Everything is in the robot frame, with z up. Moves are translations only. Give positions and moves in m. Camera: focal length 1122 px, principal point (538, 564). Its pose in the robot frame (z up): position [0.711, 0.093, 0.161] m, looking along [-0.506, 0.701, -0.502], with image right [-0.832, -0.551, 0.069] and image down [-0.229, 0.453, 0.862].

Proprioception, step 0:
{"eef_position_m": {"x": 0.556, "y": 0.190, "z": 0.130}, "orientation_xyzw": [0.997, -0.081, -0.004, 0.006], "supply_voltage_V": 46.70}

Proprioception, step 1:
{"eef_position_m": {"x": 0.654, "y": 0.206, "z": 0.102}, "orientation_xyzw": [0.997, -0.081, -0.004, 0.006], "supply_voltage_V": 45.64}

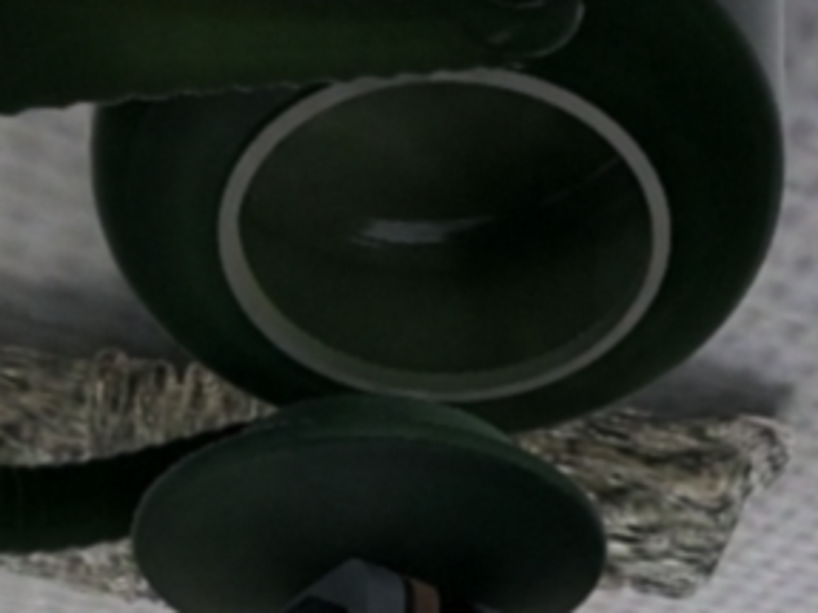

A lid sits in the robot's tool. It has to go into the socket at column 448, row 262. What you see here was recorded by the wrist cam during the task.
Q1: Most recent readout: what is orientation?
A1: [0.997, -0.081, -0.004, 0.006]
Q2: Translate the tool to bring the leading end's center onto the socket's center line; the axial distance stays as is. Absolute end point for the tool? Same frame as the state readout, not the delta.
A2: {"x": 0.657, "y": 0.180, "z": 0.102}
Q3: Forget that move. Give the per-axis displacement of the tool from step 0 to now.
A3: {"x": 0.098, "y": 0.016, "z": -0.028}
